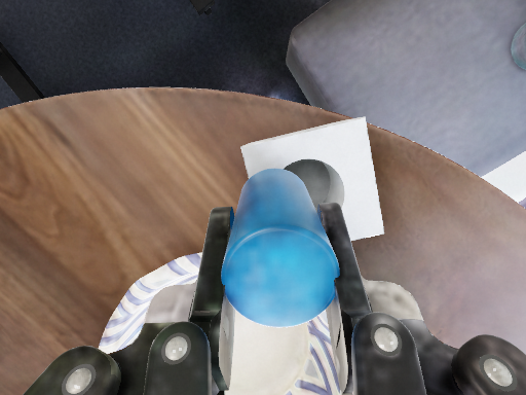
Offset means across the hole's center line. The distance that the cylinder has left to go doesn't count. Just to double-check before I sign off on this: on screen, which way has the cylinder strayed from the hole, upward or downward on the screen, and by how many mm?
Downward, 1.3 mm
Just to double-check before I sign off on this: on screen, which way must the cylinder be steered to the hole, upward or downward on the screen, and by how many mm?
Upward, 1.3 mm
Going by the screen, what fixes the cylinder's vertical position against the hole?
Bring it higher
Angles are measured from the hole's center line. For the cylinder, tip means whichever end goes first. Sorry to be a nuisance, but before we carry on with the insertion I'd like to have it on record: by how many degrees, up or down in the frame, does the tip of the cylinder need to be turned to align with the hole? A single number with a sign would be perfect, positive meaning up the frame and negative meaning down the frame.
-7°
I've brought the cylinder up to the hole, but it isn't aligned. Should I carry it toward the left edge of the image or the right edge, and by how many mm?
The right edge, 14.9 mm
